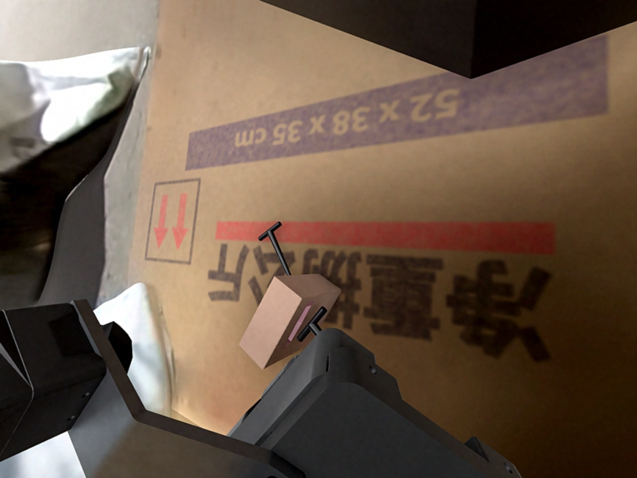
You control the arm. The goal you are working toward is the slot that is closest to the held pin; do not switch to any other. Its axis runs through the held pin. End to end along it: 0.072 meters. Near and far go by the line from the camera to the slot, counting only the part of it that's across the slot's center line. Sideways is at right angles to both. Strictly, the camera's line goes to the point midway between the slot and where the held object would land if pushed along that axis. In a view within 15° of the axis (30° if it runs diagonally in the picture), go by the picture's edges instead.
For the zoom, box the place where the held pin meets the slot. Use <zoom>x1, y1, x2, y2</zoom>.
<zoom>240, 260, 340, 360</zoom>
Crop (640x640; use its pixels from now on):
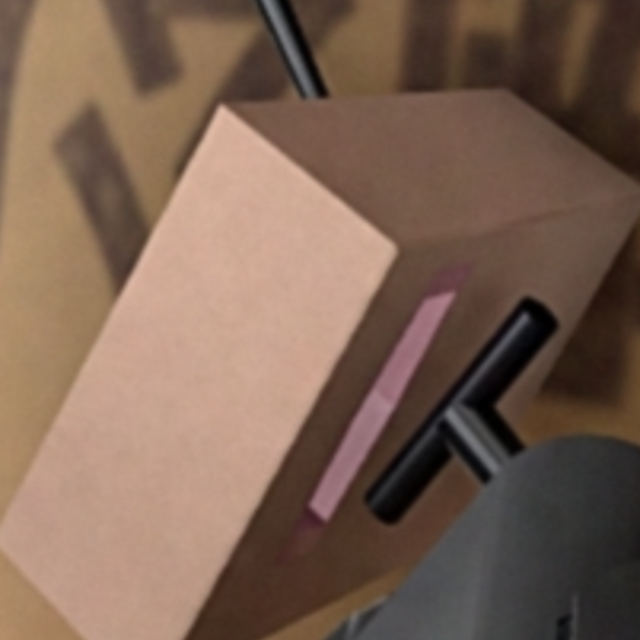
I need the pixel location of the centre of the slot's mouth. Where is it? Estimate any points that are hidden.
(374, 414)
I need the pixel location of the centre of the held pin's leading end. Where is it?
(445, 394)
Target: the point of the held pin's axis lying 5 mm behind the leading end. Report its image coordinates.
(475, 431)
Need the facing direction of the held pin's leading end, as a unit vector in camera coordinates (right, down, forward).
[-0.63, -0.61, 0.48]
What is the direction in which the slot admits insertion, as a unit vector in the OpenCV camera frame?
[-0.75, -0.49, 0.44]
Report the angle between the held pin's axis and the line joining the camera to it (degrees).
73
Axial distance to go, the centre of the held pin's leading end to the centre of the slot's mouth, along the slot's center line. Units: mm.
6 mm
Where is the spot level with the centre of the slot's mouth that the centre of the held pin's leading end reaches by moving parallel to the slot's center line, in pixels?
(403, 358)
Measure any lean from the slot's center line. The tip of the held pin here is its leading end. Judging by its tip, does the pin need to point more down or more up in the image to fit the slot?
down
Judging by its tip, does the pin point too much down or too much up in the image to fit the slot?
up
